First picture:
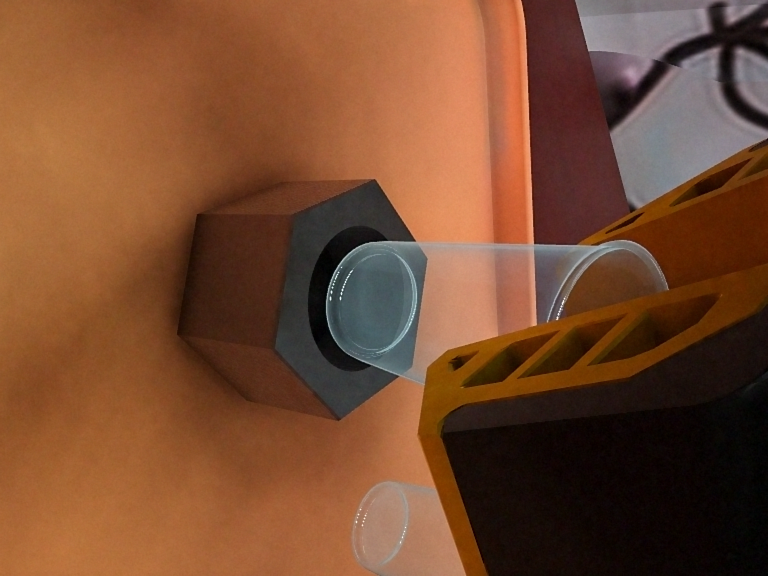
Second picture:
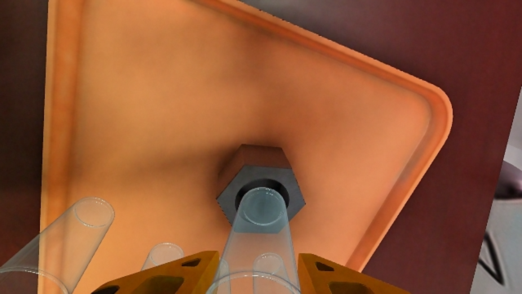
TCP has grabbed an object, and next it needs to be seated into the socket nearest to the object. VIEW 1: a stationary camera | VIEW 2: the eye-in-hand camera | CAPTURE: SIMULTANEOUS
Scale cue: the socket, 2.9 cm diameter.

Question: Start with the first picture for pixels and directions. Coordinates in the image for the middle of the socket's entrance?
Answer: (359, 298)

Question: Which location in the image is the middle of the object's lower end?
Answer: (373, 301)

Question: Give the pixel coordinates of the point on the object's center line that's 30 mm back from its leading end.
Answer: (488, 324)

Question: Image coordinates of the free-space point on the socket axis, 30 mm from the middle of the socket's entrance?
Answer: (488, 310)

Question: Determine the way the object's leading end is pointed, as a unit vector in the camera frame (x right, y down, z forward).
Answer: [-0.65, -0.12, 0.75]

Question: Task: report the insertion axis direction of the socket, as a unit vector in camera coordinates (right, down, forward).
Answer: [-0.77, -0.06, 0.63]

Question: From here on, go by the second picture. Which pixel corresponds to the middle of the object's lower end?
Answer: (262, 206)

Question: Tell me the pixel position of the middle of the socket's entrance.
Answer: (262, 202)

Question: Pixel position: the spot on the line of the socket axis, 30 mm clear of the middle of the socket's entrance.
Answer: (271, 245)

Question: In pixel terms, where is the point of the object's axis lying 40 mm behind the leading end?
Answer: (257, 272)

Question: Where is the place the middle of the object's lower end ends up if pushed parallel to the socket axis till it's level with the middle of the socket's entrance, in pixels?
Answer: (262, 202)

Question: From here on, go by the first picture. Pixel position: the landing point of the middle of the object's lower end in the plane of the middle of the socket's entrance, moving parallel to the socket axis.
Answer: (358, 299)

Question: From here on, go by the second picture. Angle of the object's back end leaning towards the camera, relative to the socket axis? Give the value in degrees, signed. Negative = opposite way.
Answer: 4

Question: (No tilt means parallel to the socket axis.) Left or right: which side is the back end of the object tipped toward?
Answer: Left

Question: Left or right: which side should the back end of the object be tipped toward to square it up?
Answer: Right
